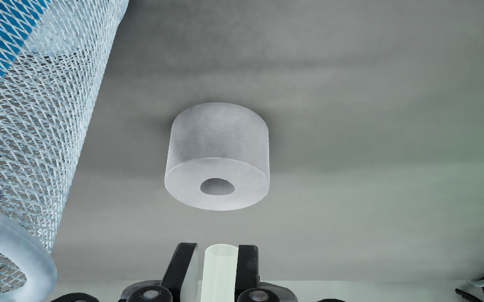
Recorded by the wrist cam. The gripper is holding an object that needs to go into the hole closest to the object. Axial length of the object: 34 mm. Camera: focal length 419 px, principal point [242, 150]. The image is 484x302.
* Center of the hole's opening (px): [217, 187]
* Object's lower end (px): [223, 251]
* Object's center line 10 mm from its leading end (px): [222, 275]
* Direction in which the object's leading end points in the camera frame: [0.04, -0.83, 0.55]
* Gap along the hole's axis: 32 mm
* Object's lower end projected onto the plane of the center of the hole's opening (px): [226, 181]
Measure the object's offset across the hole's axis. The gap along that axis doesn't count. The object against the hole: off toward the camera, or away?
toward the camera
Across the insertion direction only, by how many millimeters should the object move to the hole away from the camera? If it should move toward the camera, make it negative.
+5 mm
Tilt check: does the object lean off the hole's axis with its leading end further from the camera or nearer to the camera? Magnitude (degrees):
1° nearer
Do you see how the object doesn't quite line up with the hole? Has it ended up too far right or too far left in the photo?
It's ended up too far right.
